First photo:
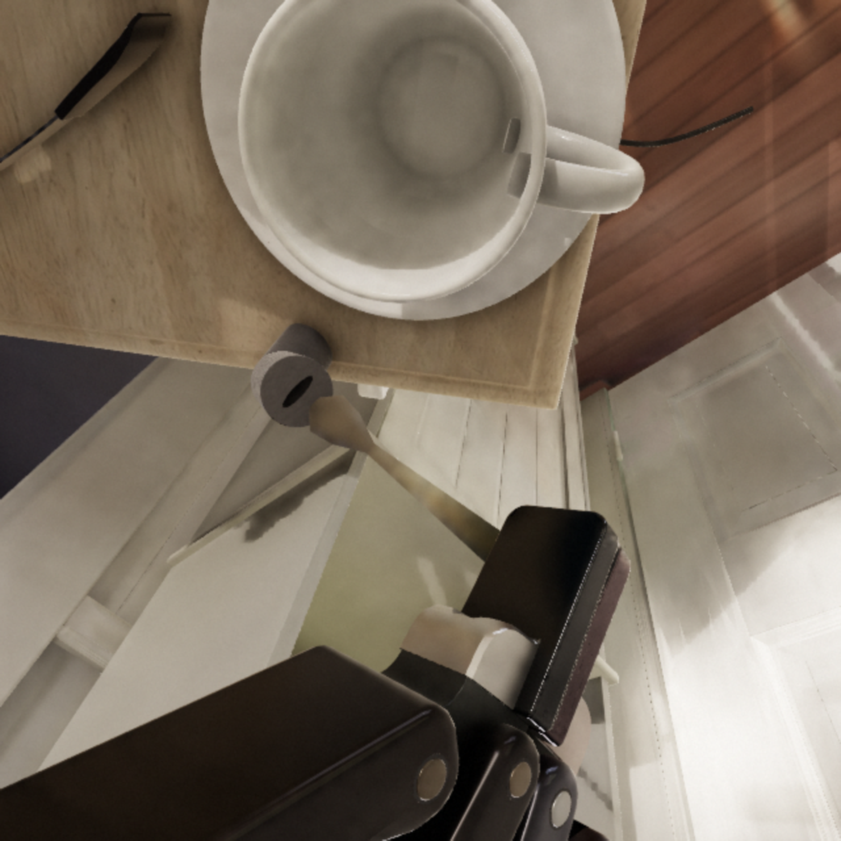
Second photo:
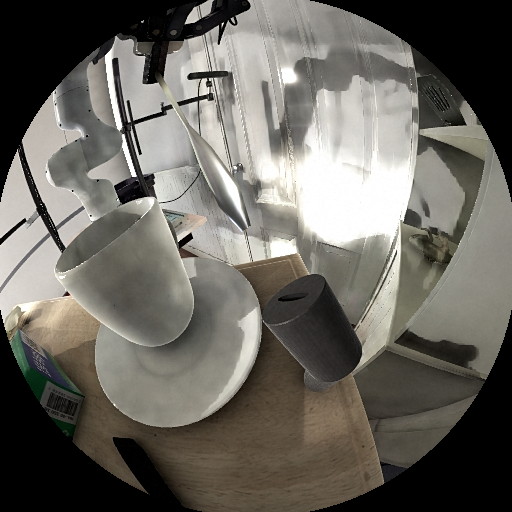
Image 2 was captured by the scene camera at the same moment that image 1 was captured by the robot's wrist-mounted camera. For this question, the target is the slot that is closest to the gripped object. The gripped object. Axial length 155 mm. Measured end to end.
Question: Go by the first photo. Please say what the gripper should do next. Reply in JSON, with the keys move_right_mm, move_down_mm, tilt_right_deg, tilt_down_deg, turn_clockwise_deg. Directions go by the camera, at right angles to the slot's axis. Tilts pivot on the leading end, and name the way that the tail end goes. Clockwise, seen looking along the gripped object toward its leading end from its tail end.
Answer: {"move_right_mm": -1.2, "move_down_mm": -1.2, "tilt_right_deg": -5, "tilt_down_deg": -6, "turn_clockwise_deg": 0}
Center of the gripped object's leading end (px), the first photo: [315, 404]
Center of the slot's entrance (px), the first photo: [297, 391]
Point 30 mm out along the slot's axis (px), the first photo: [309, 399]
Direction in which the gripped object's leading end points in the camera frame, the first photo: [-0.44, -0.25, 0.86]
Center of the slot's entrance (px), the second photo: [292, 297]
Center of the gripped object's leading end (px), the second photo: [246, 228]
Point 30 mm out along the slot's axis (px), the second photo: [252, 242]
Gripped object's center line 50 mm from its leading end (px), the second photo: [196, 142]
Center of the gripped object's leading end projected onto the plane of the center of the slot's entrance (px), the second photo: [293, 294]
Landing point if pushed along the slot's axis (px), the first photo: [300, 394]
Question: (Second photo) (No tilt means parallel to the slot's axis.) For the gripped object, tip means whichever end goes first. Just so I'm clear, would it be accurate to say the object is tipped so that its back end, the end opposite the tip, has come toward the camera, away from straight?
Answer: No
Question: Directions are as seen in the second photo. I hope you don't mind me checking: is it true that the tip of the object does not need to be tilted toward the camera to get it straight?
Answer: Yes
